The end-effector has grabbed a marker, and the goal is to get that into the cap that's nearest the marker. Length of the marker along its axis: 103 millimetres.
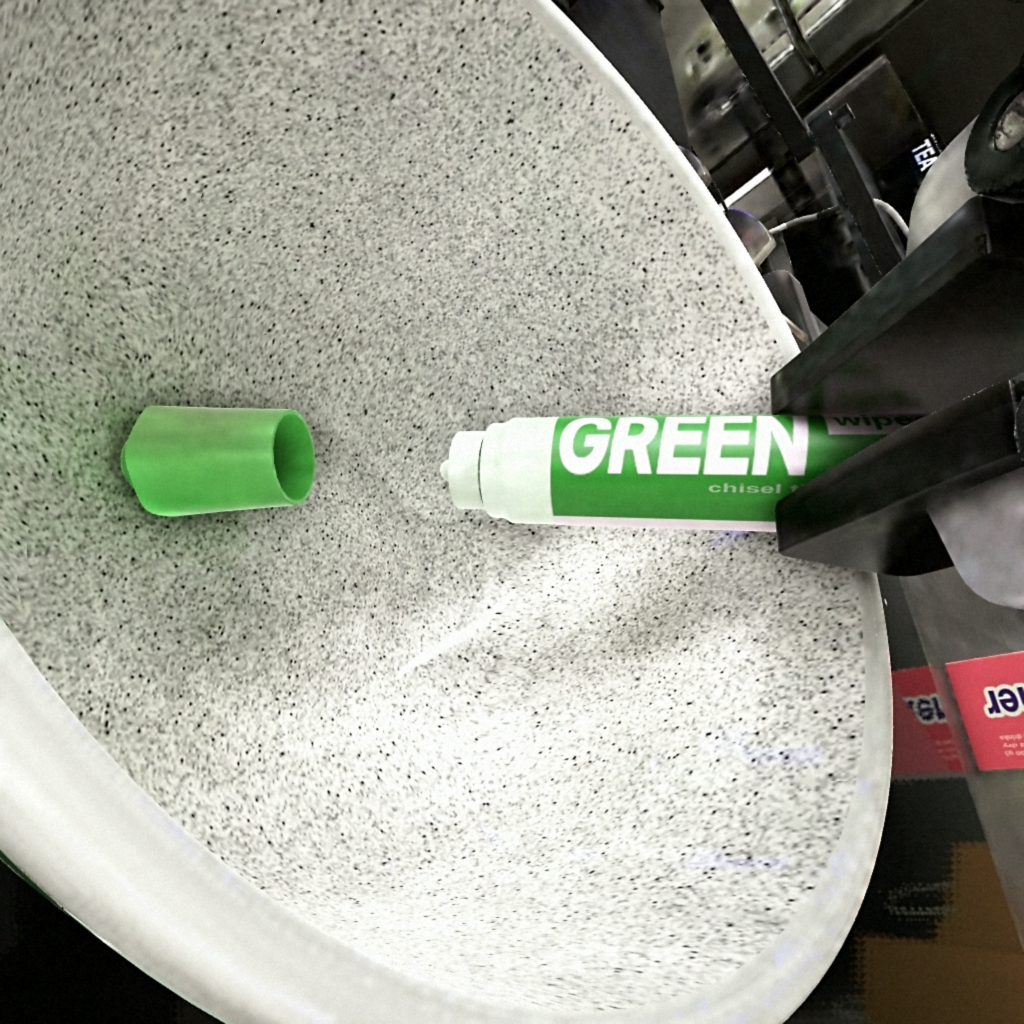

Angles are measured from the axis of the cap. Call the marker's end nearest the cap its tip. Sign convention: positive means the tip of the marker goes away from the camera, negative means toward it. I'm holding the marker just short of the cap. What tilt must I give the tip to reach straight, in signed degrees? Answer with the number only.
-7.5
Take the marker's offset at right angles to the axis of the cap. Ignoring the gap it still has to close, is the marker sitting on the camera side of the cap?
No
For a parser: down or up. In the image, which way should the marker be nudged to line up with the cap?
up
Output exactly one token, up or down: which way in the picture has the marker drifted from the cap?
down
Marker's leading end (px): (440, 470)
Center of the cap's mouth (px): (294, 457)
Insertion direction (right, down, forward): [-0.99, 0.03, 0.11]
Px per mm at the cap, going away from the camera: 2.8
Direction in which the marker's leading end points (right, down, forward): [-0.97, -0.03, 0.23]
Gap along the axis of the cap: 22.7 mm
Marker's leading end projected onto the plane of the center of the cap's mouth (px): (316, 474)
